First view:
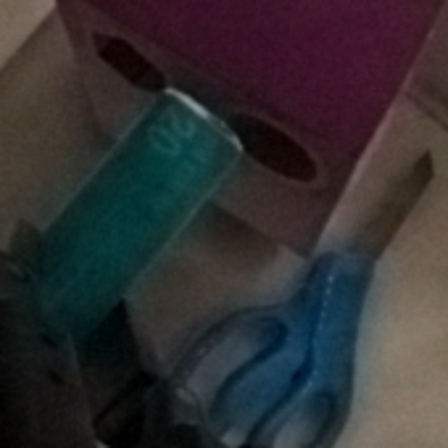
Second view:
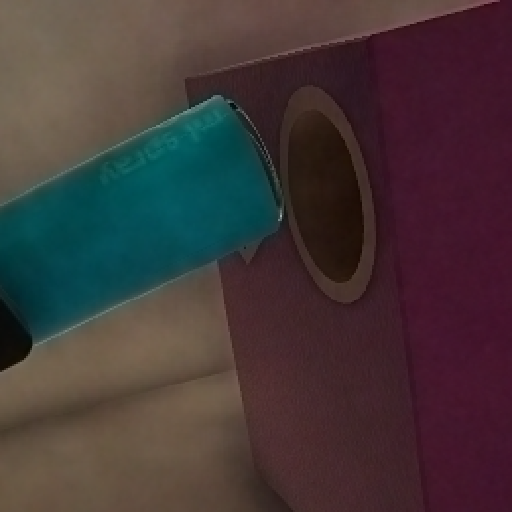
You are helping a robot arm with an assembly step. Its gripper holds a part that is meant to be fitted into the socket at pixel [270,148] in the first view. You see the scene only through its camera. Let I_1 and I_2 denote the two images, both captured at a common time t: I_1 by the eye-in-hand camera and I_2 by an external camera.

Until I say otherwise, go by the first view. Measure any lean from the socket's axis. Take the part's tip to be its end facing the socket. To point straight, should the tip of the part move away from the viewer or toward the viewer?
away
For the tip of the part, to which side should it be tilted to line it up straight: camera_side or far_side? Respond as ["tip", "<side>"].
["tip", "far_side"]
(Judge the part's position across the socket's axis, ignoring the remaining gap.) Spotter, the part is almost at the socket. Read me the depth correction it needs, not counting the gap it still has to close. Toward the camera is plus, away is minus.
-2.9 mm
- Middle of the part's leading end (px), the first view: x=206, y=115
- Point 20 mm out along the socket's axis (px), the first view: x=221, y=219
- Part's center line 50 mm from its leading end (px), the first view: x=62, y=287
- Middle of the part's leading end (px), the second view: x=257, y=158
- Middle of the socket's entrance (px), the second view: x=322, y=197
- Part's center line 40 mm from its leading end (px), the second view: x=30, y=270
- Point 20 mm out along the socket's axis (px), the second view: x=188, y=232
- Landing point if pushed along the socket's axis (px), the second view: x=277, y=153
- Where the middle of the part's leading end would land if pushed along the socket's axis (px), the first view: x=214, y=104
